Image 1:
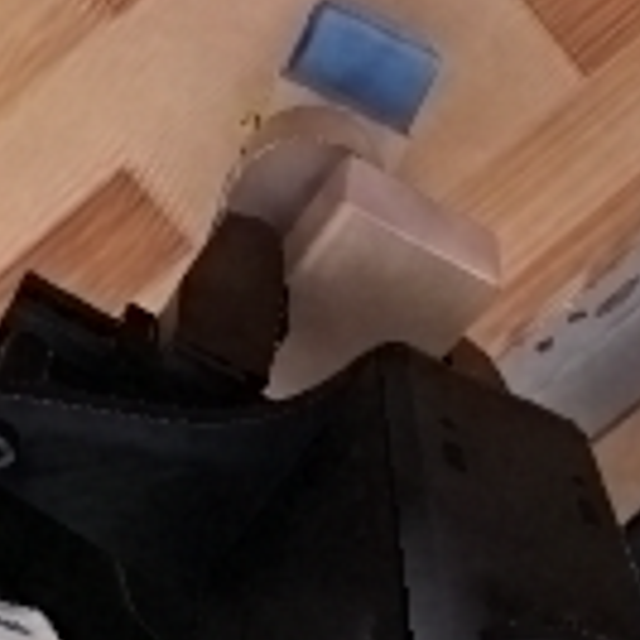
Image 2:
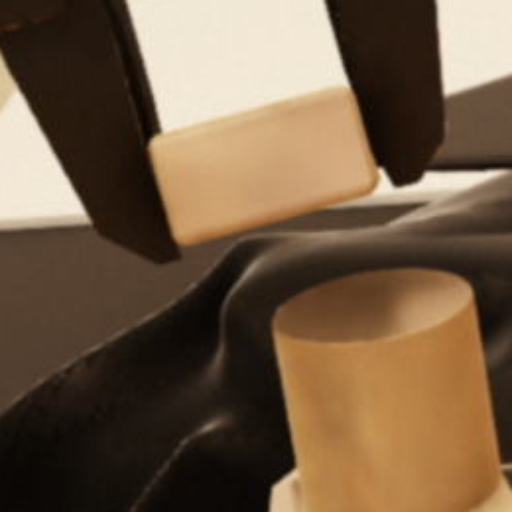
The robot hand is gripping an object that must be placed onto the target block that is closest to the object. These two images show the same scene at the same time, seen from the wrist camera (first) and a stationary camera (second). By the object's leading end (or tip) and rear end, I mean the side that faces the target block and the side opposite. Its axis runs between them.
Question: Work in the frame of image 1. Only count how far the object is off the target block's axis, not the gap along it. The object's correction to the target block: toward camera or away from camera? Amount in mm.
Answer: Toward camera, 13.3 mm.
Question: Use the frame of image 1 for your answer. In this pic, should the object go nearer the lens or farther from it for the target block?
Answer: Nearer
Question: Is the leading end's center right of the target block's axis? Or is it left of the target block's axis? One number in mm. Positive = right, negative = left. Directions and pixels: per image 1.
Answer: 4.6
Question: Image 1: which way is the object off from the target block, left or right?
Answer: right
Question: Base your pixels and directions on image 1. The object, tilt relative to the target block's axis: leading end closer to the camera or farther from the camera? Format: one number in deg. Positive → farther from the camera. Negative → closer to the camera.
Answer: -18.3
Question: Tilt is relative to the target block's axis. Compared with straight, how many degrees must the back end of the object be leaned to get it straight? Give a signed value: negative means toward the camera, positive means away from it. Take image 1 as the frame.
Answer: -18.3°
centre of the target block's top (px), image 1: (308, 217)
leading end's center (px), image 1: (328, 314)
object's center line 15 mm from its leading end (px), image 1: (321, 372)
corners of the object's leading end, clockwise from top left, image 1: (349, 147), (502, 232), (313, 449), (175, 382)
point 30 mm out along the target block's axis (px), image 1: (302, 274)
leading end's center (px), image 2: (284, 216)
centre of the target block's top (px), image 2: (371, 304)
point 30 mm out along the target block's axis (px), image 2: (338, 106)
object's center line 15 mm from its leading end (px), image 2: (257, 115)
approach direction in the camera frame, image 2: [0.16, 0.92, 0.36]
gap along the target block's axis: 12.1 mm
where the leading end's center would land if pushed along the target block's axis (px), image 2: (298, 293)
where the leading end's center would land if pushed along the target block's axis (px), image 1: (329, 289)
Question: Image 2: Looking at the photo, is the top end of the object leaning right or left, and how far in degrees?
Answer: Left, 5.6°
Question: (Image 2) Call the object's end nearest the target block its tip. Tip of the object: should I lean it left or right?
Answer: Left.
